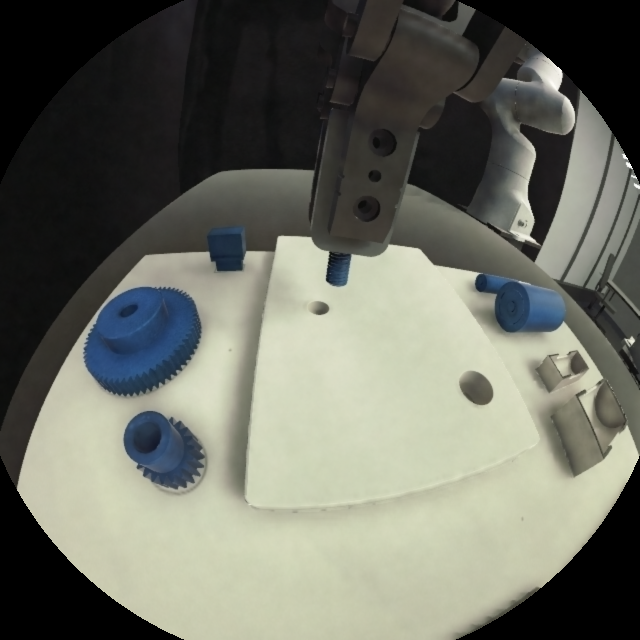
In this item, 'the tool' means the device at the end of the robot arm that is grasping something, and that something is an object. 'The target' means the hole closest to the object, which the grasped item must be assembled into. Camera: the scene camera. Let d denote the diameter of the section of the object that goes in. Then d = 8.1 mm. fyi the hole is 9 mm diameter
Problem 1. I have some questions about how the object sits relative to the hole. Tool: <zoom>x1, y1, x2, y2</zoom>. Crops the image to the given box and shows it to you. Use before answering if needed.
<zoom>270, 230, 390, 350</zoom>
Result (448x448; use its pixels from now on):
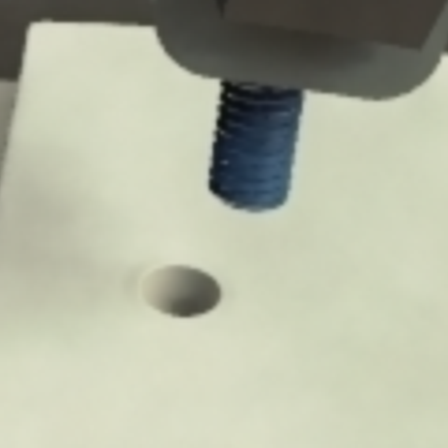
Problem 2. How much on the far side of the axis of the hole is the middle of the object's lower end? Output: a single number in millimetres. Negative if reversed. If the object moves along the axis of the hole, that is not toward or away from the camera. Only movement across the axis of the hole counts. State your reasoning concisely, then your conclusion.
Leading end at (247, 192), hole at (180, 289)
Gap along the axis ≈ 17.7 mm
Pushed straight in, it lands at (224, 328)
Its miss has a component of 32.4 px toward the camera
Scale that way ≈ 5.81 px/mm
Offset = 32.4 / 5.81 = 5.6 mm
So: -5.6
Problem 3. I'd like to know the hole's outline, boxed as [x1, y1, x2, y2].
[140, 264, 219, 315]
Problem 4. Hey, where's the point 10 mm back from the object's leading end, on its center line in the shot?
(262, 99)
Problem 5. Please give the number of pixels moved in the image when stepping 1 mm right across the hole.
8.8
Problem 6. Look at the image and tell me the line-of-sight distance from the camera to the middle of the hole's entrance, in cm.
10.1 cm
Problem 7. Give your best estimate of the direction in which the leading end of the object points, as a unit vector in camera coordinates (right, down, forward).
[-0.09, 0.75, 0.66]
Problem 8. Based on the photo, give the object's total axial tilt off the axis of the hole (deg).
1°
